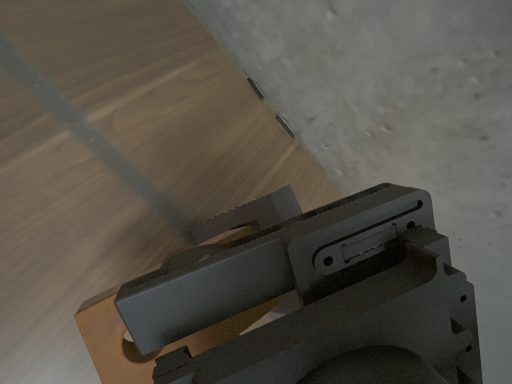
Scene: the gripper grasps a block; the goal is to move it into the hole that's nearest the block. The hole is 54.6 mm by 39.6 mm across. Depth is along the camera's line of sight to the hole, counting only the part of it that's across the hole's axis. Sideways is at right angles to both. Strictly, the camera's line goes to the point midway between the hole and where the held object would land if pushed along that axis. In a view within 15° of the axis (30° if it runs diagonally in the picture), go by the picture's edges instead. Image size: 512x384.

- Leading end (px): (253, 262)
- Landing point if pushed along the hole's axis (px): (263, 256)
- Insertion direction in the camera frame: [0.72, -0.33, 0.61]
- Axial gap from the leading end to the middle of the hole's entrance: 9.5 mm
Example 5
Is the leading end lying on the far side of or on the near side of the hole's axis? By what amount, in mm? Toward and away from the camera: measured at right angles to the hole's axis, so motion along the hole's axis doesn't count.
Near side, 7.5 mm
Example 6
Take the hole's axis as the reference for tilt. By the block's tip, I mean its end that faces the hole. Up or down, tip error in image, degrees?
Down 3°
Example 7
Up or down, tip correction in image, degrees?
Up 3°
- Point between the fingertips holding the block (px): (196, 293)
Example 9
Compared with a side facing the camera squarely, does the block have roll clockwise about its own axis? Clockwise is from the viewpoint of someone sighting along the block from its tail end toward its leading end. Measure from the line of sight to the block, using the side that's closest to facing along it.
Yes
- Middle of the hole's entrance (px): (257, 257)
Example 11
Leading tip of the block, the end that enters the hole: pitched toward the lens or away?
Toward the lens
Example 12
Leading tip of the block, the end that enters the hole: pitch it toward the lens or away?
Away
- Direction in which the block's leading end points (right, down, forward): [0.79, -0.34, 0.52]
